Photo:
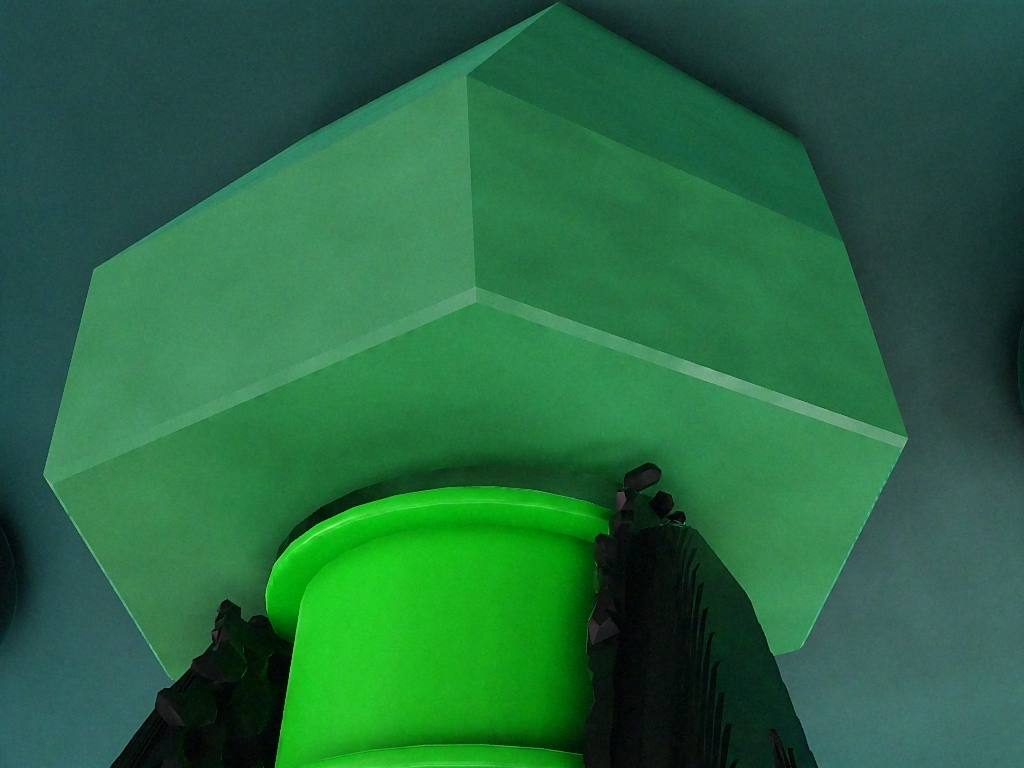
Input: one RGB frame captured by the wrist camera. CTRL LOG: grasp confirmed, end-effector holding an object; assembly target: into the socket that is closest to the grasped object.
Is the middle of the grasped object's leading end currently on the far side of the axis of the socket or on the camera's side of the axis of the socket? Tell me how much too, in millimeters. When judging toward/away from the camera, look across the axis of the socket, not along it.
4.6 mm to the camera's side
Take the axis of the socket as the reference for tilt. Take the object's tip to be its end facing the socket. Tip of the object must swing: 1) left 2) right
1
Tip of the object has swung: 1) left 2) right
2
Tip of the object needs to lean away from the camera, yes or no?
No
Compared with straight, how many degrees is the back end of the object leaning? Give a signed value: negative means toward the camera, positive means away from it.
-3°
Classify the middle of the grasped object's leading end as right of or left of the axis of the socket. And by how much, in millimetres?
0.1 mm right
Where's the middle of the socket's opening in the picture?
(485, 580)
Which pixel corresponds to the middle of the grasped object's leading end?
(487, 595)
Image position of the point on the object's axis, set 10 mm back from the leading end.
(483, 715)
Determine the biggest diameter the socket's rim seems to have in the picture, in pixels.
424
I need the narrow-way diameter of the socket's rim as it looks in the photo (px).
198
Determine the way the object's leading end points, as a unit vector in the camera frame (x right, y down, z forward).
[0.02, -0.76, 0.65]
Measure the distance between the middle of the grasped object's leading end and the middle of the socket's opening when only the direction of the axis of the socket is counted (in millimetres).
3.8
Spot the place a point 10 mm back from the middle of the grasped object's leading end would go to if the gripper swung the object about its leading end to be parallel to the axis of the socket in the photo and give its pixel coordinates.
(493, 717)
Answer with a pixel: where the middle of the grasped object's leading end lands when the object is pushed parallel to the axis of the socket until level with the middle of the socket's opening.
(485, 553)
